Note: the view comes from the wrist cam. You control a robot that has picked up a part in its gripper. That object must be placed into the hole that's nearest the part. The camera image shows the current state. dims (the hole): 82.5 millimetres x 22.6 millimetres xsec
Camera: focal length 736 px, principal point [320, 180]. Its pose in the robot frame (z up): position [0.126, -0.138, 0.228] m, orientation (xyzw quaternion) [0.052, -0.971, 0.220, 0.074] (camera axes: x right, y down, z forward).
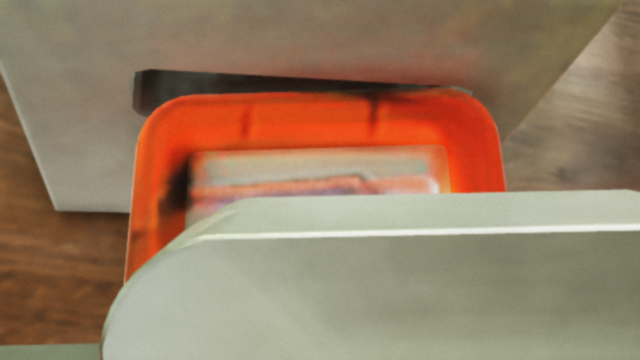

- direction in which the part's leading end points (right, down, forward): [-0.02, -0.91, 0.41]

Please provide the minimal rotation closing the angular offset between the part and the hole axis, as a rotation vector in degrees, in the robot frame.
[1, 0, 1]
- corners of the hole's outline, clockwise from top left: [127, 67], [479, 88], [449, 132], [133, 118]
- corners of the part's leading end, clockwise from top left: [167, 89], [464, 80], [452, 120], [183, 128]
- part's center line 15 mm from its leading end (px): [318, 162]

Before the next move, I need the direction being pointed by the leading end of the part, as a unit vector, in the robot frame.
[0.09, -1.00, 0.02]

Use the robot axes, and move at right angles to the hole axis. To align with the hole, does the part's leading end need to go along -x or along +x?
+x
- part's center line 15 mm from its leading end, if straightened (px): [319, 162]
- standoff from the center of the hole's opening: 2.9 mm
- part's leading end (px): [316, 106]
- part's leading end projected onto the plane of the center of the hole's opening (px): [316, 95]

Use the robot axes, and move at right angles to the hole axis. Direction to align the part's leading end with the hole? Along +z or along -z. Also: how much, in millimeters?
3.8 mm -z

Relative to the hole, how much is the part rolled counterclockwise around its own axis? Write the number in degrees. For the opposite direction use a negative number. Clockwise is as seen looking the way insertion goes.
+11
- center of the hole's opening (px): [303, 103]

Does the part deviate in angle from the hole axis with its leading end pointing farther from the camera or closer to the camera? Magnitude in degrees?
1° closer

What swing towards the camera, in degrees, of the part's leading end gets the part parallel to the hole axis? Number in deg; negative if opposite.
-1

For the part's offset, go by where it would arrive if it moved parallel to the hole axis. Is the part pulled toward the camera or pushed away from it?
pulled

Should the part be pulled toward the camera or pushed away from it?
pushed

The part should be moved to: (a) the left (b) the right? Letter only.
a

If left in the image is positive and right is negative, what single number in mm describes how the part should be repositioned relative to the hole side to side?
+3.1 mm

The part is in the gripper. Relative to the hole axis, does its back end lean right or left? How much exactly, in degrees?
1° left
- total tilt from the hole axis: 1°
